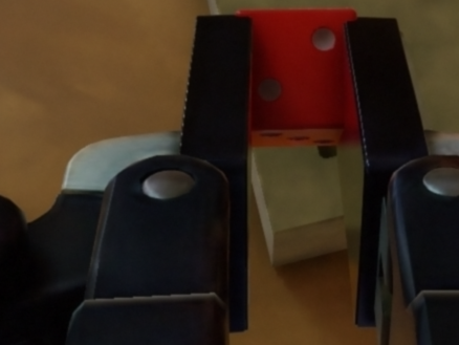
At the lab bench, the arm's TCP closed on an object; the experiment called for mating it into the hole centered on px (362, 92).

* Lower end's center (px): [295, 90]
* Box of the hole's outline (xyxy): [292, 28, 433, 159]
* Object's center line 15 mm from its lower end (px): [297, 68]
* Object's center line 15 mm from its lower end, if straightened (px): [298, 49]
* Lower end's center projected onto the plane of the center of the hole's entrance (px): [291, 160]

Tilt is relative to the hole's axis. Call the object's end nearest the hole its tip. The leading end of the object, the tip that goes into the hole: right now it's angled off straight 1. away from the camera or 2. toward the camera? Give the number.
1

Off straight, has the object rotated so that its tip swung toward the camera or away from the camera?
Away from the camera

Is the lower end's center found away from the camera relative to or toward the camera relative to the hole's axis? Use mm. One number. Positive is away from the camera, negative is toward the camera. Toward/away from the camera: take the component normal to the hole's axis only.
-13.2

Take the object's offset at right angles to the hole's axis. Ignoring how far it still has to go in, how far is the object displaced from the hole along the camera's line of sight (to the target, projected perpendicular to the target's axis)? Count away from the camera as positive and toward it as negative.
-13.2 mm

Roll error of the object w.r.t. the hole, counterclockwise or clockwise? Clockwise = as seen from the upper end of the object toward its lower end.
Clockwise

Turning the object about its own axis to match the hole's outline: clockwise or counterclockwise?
Counterclockwise
